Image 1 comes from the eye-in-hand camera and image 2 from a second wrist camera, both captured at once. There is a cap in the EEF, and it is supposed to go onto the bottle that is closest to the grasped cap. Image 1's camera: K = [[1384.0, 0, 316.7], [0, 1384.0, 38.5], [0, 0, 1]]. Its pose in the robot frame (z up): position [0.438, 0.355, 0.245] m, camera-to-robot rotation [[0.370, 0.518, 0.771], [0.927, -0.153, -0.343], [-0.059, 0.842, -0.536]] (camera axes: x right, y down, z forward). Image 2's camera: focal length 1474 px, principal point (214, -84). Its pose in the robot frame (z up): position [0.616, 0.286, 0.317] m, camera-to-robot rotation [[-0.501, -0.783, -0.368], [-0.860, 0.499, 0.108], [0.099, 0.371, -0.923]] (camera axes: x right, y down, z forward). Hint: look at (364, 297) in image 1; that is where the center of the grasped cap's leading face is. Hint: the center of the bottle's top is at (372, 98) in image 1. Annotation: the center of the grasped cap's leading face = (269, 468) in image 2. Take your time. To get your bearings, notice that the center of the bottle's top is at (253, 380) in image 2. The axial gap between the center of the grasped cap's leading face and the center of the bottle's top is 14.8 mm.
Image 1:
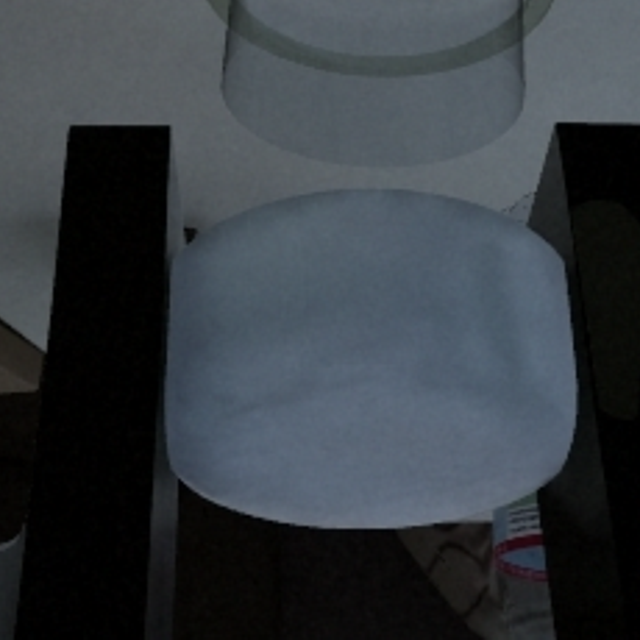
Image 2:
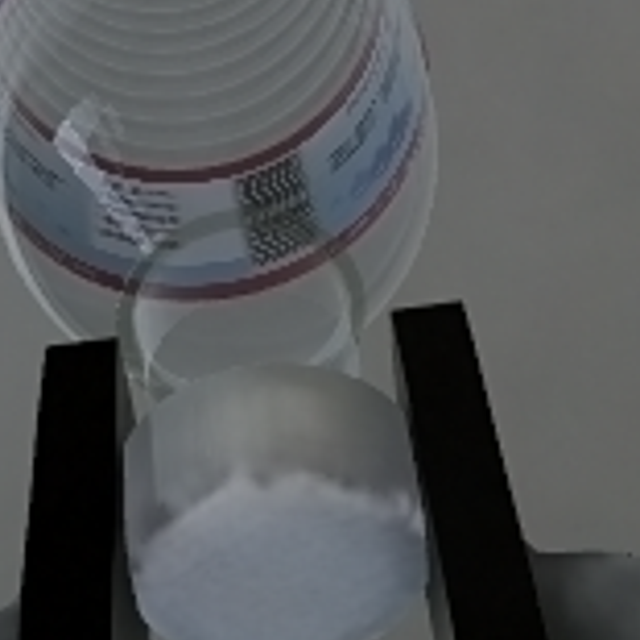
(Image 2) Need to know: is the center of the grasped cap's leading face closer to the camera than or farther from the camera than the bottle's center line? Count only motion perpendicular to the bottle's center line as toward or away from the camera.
closer
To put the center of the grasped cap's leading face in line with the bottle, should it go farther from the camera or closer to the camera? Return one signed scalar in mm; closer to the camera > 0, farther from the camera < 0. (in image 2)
-2.0
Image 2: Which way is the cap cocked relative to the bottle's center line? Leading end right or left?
right
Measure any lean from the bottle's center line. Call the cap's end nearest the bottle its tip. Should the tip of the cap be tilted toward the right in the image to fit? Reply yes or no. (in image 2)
no
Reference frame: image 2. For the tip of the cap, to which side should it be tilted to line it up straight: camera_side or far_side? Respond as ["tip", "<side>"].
["tip", "far_side"]
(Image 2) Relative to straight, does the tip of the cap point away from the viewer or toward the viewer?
toward
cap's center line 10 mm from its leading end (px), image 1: (368, 435)
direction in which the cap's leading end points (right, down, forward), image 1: [-0.01, -0.77, 0.64]
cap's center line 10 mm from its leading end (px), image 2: (279, 562)
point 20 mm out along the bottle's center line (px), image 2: (280, 526)
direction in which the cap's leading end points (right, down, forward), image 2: [-0.05, -0.49, 0.87]
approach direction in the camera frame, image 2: [-0.10, -0.37, 0.92]
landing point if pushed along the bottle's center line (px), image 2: (250, 365)
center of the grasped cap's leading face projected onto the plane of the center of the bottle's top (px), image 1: (372, 111)
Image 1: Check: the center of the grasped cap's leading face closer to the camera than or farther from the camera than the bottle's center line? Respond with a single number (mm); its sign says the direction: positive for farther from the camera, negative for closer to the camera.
2.0
